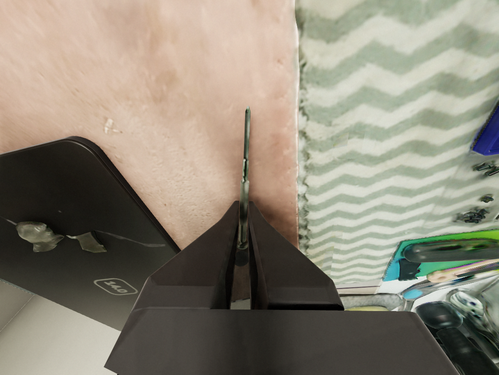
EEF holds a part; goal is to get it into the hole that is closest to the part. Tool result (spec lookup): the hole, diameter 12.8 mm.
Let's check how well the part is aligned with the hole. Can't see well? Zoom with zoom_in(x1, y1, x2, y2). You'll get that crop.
zoom_in(190, 180, 290, 280)
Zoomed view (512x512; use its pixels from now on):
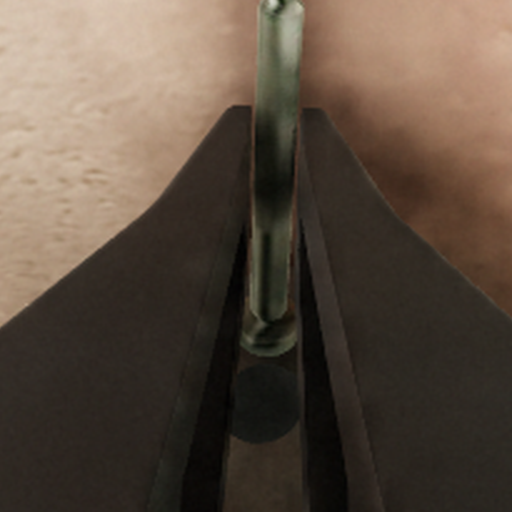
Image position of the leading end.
(267, 333)
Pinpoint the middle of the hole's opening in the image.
(261, 402)
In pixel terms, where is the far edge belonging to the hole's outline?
(254, 365)
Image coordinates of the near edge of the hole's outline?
(269, 442)
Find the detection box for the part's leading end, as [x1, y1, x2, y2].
[235, 308, 299, 360]
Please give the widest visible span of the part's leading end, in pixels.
64
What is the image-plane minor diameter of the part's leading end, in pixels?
51
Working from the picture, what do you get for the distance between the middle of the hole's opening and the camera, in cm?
14.2 cm
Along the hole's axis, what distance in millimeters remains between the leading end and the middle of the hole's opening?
2.4 mm
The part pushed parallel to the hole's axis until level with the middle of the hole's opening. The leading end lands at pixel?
(269, 342)
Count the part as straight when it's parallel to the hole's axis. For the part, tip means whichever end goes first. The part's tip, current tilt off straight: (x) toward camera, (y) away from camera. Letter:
x
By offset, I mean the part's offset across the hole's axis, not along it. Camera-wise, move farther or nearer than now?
Nearer
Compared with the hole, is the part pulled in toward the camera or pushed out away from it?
Pushed out
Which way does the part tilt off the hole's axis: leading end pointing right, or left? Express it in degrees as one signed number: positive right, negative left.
-9
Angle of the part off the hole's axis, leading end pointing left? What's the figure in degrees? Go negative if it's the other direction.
9
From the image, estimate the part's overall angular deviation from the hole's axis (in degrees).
10
